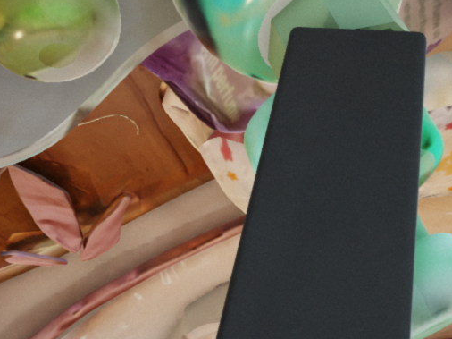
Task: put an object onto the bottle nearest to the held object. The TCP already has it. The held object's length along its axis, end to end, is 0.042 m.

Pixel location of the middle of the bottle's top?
[356, 76]
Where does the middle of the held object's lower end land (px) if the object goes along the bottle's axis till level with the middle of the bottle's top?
[318, 100]
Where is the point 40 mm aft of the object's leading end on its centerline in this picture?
[426, 315]
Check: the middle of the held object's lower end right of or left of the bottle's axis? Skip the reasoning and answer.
left
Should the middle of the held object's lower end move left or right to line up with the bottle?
right
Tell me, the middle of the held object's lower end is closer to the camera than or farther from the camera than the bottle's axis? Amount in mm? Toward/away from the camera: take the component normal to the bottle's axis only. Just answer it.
farther, 0.6 mm
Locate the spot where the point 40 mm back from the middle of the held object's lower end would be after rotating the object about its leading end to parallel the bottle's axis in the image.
[428, 309]
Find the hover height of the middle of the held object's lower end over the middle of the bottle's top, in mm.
3.8 mm
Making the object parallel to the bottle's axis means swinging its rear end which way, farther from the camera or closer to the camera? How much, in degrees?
closer, 5 deg
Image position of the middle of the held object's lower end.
[326, 114]
